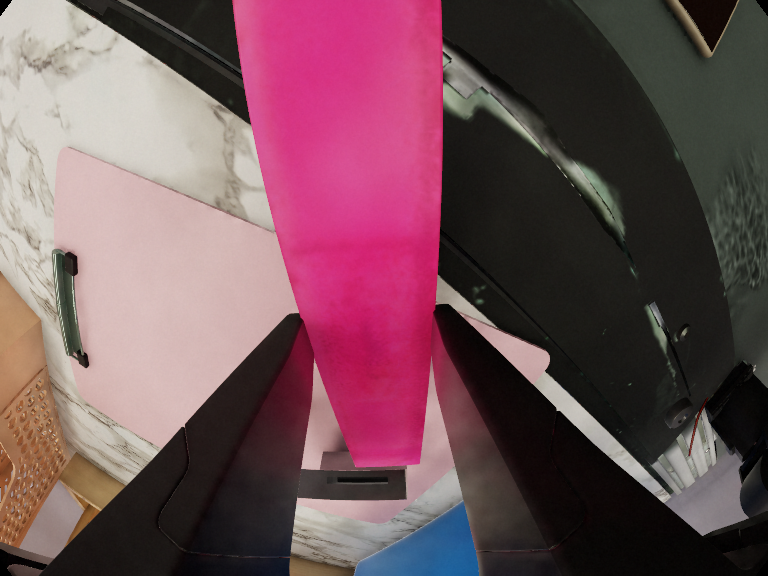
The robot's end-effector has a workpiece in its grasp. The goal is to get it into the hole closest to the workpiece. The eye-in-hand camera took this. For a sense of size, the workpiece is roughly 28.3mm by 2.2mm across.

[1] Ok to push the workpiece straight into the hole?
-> No. Swing the workpiece's tail end 18° toward the bottom of the picture, pivoting on its leading end. Shift the workpiece 16 mm to the left and 8 mm toward the bottom of the picture. Then slide it straight in.
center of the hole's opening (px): [356, 480]
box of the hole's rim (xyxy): [326, 476, 388, 483]
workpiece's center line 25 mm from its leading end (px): [384, 443]
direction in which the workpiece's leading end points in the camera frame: [0.05, 0.77, 0.64]
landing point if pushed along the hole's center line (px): [389, 464]
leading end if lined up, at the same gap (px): [352, 481]
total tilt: 18°
